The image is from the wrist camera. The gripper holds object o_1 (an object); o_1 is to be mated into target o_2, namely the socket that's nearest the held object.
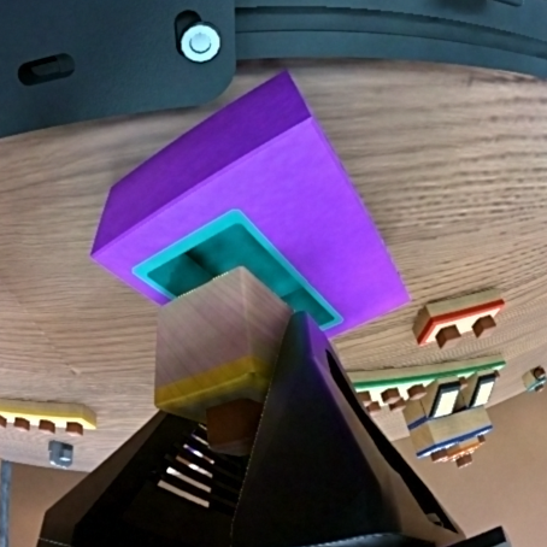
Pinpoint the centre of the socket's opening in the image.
(252, 301)
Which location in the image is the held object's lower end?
(258, 330)
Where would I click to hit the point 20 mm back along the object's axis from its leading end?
(266, 384)
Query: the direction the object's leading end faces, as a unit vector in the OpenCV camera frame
[-0.17, -0.66, 0.73]
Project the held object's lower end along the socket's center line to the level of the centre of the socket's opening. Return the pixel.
(254, 305)
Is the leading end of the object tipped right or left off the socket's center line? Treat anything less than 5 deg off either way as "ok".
ok
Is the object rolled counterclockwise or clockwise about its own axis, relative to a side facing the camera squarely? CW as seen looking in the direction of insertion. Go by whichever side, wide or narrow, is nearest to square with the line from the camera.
counterclockwise
